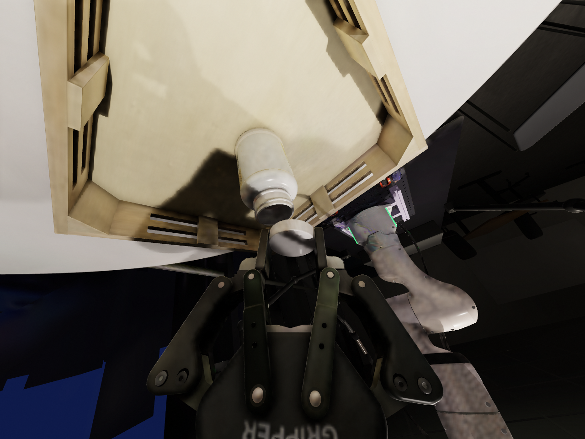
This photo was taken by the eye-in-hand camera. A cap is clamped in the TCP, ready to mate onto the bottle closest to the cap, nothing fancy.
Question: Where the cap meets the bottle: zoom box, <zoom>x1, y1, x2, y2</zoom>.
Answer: <zoom>250, 170, 360, 280</zoom>
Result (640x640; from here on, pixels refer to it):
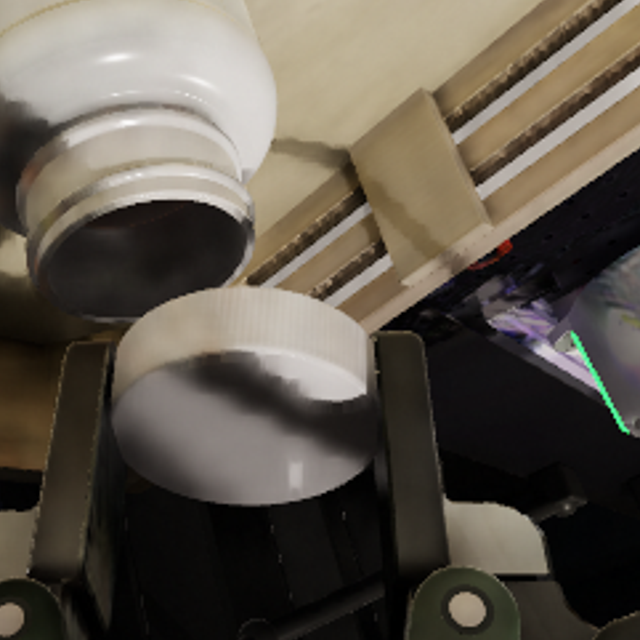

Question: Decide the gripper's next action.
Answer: Swing the cap's tail end 14° right and 11° away from the camera, pivoting on its leading end. Shift the cap 10.4 mm left and 5.6 mm toward the camera. Then push it straight on.
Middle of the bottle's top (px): [148, 263]
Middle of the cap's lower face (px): [247, 375]
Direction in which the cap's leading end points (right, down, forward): [0.02, -0.74, 0.67]
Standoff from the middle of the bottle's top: 20.6 mm
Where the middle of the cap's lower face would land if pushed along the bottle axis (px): [216, 265]
